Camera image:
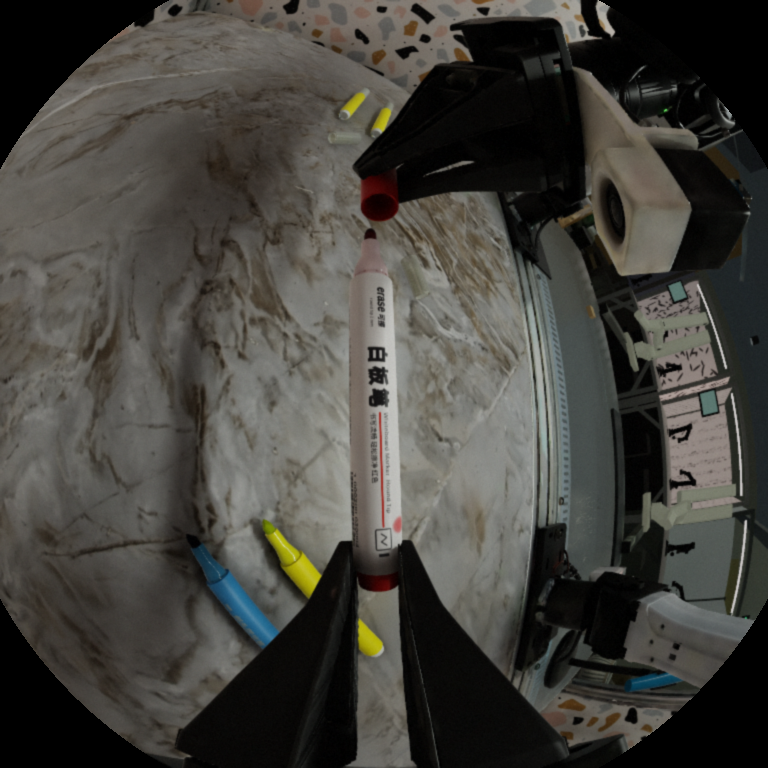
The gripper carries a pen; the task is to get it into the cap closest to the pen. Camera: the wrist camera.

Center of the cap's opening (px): (379, 207)
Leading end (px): (370, 229)
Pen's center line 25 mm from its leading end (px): (370, 279)
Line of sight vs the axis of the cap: 35°
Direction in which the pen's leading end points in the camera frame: [-0.03, -0.98, 0.20]
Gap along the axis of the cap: 7 mm
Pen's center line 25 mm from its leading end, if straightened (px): (370, 272)
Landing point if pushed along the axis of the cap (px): (370, 218)
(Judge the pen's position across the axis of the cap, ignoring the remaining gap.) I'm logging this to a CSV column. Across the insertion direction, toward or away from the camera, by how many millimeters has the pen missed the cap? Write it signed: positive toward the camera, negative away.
-6
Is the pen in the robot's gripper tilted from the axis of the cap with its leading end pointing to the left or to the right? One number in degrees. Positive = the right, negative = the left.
0
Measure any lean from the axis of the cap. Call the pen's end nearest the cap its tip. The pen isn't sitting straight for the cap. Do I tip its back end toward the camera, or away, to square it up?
Toward
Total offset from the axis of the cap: 7 mm
